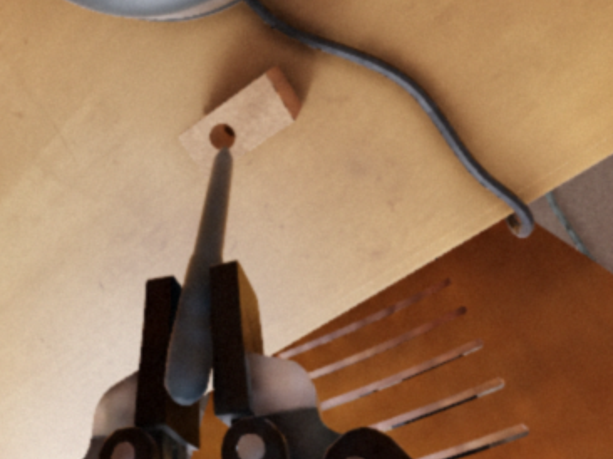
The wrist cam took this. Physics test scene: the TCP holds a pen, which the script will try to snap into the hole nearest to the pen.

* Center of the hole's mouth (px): (222, 137)
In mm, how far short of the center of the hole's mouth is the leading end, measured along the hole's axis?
Hard to tell at this size: about 4 to 27 mm. A closer look would help.
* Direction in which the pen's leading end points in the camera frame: [0.13, -0.53, 0.84]
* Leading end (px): (225, 148)
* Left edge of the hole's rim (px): (209, 136)
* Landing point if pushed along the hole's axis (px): (229, 144)
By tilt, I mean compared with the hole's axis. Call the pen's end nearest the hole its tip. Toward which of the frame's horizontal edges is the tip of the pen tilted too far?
Toward the top edge
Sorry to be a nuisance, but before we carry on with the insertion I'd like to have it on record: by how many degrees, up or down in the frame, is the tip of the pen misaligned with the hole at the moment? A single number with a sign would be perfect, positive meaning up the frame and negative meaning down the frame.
+7°
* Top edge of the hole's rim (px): (222, 123)
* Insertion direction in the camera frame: [0.28, -0.40, 0.87]
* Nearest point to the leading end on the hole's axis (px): (217, 141)
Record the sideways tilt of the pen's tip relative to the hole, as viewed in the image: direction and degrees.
Left, 9°
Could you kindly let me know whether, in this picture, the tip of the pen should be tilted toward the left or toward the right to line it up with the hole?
The tip should be tilted toward the right.
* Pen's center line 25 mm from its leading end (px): (221, 170)
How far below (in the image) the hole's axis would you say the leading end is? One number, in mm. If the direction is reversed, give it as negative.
3.0
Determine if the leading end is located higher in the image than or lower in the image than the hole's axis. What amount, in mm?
3.0 mm lower
